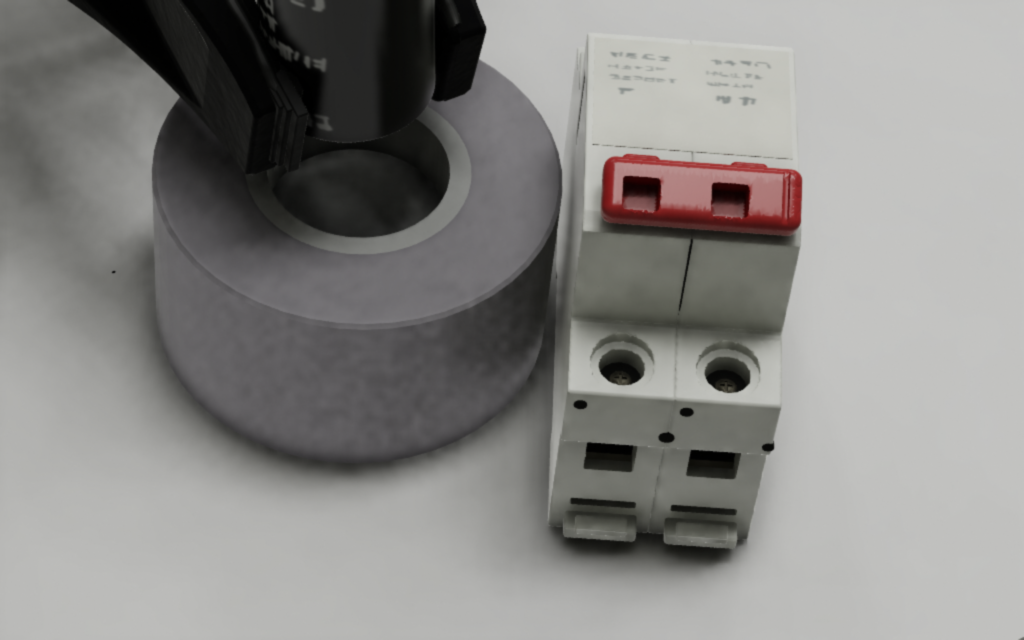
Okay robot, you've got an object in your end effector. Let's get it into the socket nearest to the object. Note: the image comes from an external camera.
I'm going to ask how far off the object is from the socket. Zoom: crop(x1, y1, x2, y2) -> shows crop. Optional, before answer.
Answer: crop(180, 0, 520, 340)
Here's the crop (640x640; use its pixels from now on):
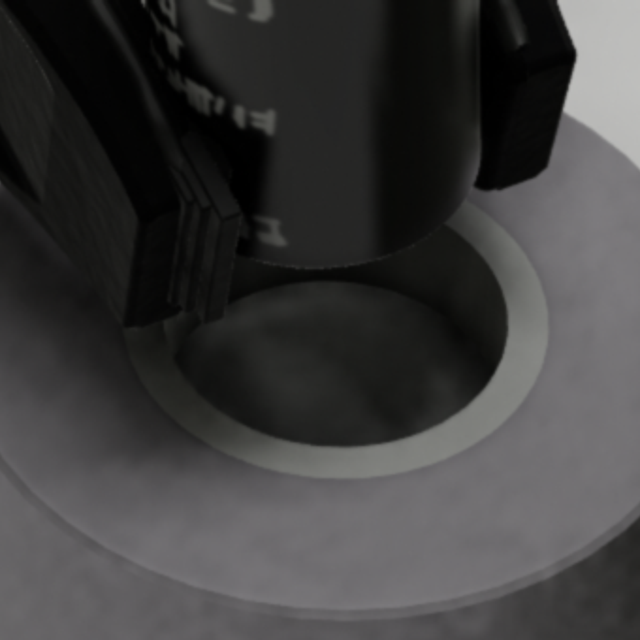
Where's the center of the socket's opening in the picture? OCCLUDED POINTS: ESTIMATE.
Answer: [336, 317]
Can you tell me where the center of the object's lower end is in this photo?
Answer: [318, 162]
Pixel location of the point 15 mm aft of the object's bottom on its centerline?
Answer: [313, 33]
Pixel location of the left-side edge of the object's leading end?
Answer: [156, 161]
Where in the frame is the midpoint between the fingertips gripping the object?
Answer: [349, 181]
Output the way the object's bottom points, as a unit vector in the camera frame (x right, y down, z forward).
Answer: [-0.01, 0.66, 0.75]
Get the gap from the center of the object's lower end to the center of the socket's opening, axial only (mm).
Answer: 18 mm
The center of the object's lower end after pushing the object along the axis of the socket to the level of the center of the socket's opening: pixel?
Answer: [312, 306]
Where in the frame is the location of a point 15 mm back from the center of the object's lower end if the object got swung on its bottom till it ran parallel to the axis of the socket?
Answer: [324, 37]
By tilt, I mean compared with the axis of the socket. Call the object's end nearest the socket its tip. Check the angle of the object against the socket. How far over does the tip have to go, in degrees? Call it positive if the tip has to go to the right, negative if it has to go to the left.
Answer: -4°
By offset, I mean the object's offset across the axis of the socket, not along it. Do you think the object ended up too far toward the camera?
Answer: No
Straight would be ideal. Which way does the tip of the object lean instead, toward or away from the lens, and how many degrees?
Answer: Toward the lens, 2°
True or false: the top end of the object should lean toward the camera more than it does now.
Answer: True
